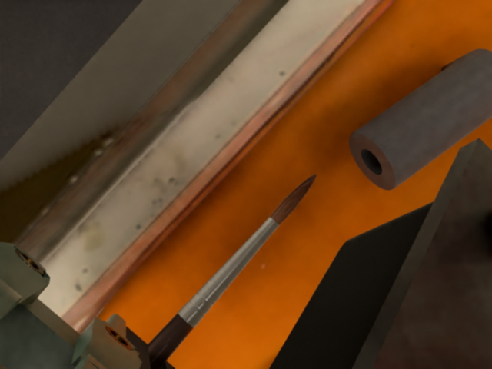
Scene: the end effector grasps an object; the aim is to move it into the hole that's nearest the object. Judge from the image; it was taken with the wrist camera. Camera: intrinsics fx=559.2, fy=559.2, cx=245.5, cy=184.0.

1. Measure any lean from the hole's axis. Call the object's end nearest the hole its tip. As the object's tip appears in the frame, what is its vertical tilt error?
Tip tilted up
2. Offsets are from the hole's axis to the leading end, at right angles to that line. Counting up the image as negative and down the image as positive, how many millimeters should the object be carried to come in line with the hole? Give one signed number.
+6.3 mm
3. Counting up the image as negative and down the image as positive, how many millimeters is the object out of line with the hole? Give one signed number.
-6.3 mm
